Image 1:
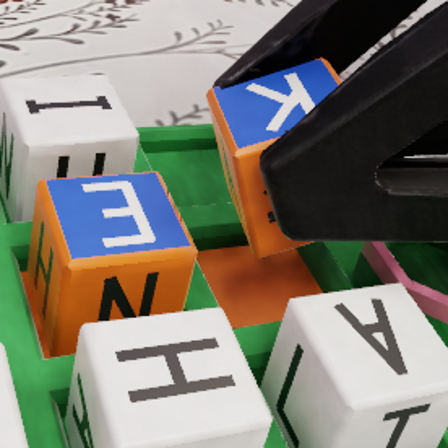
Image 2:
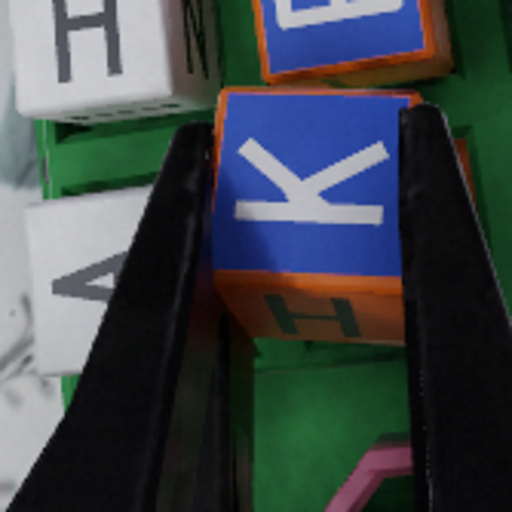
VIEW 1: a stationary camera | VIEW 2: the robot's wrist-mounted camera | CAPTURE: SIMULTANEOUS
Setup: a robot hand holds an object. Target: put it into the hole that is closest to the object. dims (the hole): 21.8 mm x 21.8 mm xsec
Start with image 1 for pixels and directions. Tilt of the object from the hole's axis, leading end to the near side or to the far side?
Far side
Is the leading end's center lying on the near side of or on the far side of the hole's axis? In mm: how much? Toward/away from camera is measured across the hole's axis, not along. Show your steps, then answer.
Leading end at [301, 206], hole at [268, 266]
Gap along the axis ≈ 16.5 mm
Pushed straight in, it lands at [277, 281]
Its miss has a component of 11.4 px to the near side
Scale that way ≈ 3.9 px/mm
Offset = 11.4 / 3.9 = 2.9 mm
=> 2.9 mm to the near side
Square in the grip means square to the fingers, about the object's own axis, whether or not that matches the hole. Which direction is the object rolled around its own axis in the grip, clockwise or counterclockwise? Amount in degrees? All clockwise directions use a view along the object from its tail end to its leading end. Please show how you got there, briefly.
Across its leading end, its midline runs from [240, 224] to [360, 188]
Square in the fingers, that would run from [242, 227] to [357, 184]
So it's rolled about 6° clockwise
=> 6° clockwise
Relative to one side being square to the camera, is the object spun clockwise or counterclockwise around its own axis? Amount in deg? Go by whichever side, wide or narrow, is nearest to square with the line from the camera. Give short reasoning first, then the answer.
Across its leading end, its midline runs from [240, 224] to [360, 188]
Square to the camera, that would run from [239, 217] to [362, 194]
So it's rolled about 10° counterclockwise
=> 10° counterclockwise
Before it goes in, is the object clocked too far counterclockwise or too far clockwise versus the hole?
clockwise
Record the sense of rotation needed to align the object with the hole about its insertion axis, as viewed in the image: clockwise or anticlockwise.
anticlockwise
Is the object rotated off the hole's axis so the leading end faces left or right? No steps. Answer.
Right
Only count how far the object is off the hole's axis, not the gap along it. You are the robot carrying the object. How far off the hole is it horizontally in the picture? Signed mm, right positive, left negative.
+2.2 mm
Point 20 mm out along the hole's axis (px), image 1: [296, 174]
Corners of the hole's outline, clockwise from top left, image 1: [182, 228], [299, 216], [357, 306], [230, 327]
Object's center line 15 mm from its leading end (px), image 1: [286, 128]
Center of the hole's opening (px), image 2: [389, 238]
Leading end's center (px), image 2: [332, 250]
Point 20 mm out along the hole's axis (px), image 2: [359, 246]
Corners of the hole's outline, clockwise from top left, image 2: [282, 155], [470, 127], [502, 326], [308, 348]
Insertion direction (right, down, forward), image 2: [0.22, 0.12, 0.97]
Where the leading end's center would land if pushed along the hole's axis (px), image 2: [359, 243]
